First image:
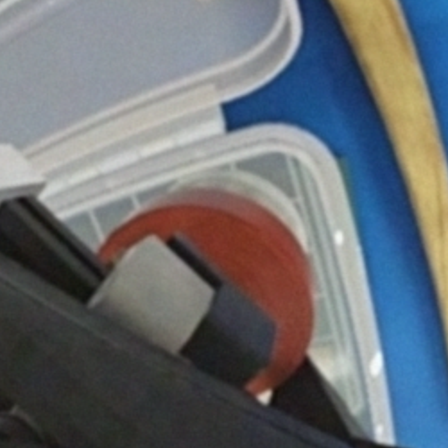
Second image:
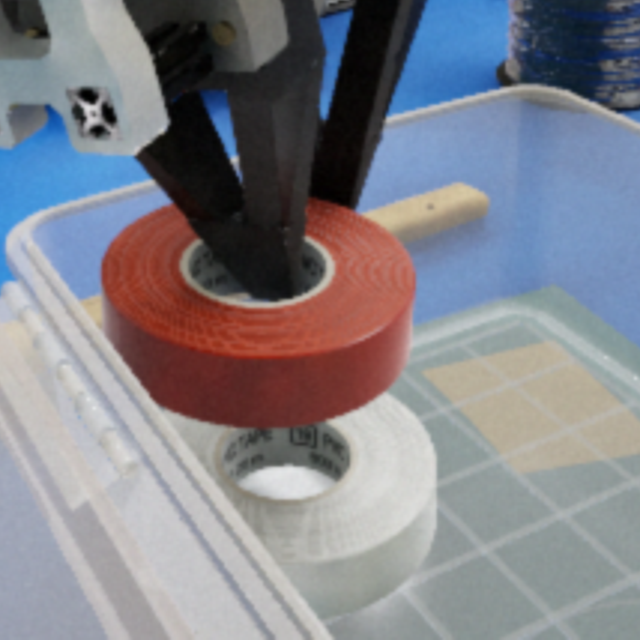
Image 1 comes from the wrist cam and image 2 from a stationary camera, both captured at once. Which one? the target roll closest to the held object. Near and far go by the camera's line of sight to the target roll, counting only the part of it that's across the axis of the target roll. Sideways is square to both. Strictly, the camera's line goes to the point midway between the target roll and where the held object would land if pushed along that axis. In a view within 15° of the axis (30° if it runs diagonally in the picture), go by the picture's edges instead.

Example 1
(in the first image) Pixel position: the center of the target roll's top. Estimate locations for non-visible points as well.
(219, 263)
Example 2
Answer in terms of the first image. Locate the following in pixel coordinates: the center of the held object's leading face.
(207, 289)
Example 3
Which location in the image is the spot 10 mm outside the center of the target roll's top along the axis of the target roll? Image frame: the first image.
(215, 273)
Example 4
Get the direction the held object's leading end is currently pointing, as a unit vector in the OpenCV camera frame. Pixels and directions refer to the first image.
[0.13, -0.52, 0.84]
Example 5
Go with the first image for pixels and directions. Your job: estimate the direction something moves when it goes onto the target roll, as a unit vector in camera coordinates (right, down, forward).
[0.10, -0.48, 0.87]
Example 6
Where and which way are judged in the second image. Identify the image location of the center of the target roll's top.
(285, 453)
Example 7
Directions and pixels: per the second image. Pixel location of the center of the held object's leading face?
(256, 330)
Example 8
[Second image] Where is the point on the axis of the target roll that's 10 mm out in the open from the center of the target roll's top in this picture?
(284, 420)
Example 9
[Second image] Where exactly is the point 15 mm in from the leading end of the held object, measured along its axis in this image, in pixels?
(256, 275)
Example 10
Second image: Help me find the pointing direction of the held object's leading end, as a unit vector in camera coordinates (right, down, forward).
[0.01, 0.93, 0.37]
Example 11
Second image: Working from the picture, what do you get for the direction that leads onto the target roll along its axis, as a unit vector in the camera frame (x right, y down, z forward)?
[0.06, 0.93, 0.35]
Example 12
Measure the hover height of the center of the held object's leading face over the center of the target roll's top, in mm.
35.5 mm
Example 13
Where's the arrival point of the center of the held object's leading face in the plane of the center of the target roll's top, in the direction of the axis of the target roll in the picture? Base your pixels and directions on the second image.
(261, 452)
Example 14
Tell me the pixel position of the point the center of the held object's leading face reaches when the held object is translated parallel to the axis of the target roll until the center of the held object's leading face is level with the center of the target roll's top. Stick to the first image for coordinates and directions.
(223, 250)
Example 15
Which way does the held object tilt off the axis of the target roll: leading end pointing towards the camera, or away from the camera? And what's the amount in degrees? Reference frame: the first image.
Towards, 3°
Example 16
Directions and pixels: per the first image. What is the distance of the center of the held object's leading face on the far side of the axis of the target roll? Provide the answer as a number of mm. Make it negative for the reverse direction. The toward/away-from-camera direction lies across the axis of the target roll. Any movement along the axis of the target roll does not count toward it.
-6.0
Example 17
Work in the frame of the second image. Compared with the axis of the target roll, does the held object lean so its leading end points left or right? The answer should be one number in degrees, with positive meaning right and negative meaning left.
-3
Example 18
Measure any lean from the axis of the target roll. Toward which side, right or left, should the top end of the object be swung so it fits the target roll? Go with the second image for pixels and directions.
left
